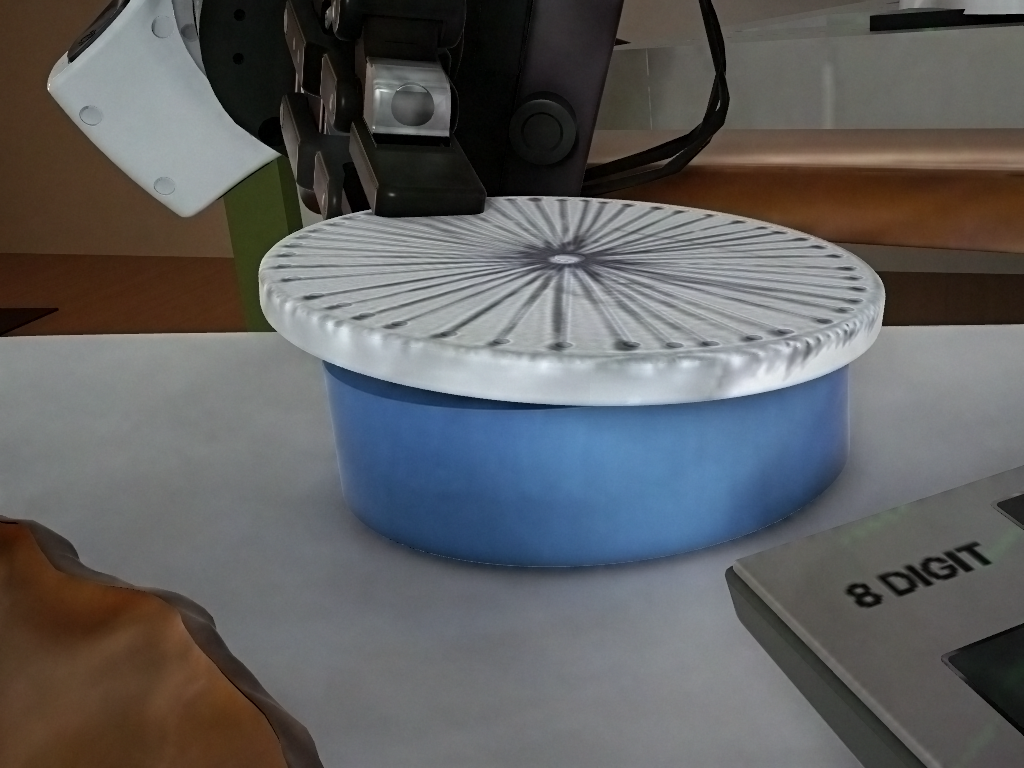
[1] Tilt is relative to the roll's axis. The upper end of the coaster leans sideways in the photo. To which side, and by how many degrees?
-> Right, 7°
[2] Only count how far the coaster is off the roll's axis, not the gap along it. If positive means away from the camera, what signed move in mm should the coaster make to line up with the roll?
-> +16 mm
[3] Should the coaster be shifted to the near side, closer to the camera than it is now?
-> No
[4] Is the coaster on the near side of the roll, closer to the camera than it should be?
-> Yes
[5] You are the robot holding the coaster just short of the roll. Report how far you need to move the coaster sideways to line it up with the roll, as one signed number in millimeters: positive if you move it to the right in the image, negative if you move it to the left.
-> +2 mm
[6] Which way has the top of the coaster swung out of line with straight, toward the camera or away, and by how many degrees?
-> Toward the camera, 2°
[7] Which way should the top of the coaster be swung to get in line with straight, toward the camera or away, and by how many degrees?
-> Away from the camera, 2°
